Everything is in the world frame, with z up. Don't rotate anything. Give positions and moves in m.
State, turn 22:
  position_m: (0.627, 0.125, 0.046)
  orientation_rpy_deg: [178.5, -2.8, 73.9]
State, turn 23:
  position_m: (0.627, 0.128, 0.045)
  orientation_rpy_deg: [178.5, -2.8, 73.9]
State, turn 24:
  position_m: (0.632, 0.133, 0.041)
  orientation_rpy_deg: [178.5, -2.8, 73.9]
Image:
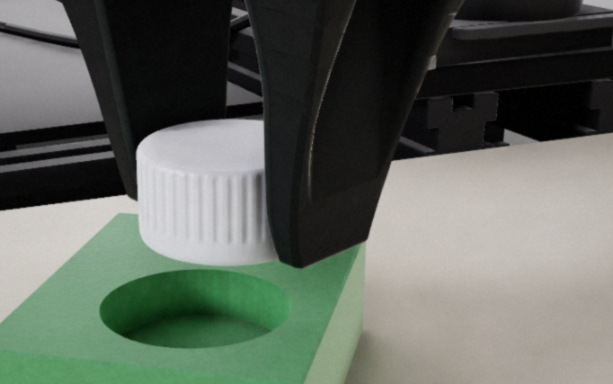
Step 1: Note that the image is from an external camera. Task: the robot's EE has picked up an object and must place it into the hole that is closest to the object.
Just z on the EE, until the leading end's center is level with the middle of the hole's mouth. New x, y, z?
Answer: (0.632, 0.133, 0.028)
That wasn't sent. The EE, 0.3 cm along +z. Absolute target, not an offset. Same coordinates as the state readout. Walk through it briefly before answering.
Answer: Now at (0.632, 0.133, 0.041)
Move by (0.000, 0.000, 0.003)
x: 0.632 + 0.000 = 0.632
y: 0.133 + 0.000 = 0.133
z: 0.041 + 0.003 = 0.044
=> (0.632, 0.133, 0.044)
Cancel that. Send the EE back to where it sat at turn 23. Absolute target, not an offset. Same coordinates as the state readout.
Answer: (0.627, 0.128, 0.045)
